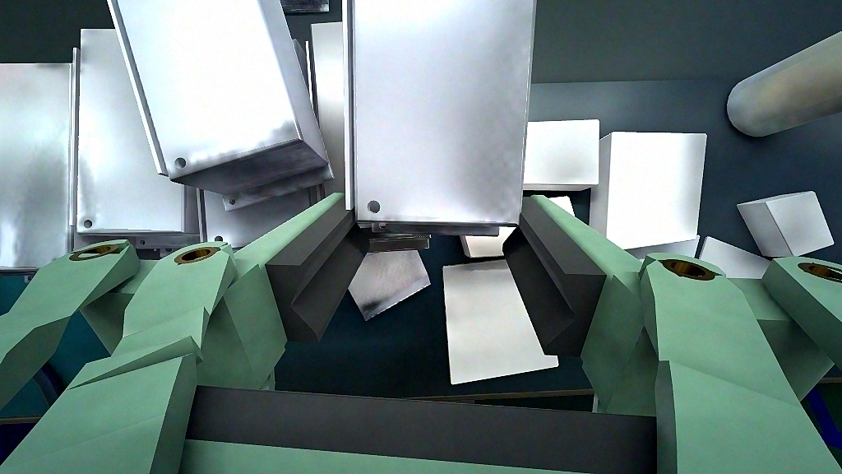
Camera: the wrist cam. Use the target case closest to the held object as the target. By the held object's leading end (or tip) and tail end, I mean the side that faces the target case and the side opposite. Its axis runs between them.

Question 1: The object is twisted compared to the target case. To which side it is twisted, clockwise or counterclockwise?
Clockwise

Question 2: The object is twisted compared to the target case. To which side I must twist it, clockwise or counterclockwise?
Counterclockwise

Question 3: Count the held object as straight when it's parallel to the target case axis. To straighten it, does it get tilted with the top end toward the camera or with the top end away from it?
Top away

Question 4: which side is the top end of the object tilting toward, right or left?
left

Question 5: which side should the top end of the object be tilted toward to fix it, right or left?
right

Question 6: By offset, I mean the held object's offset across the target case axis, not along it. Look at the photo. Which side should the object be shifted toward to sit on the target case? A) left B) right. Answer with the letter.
A

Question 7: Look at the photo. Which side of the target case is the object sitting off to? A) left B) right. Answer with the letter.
B

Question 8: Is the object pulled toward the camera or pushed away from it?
pulled

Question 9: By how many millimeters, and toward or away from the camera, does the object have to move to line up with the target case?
5.8 mm away from the camera.
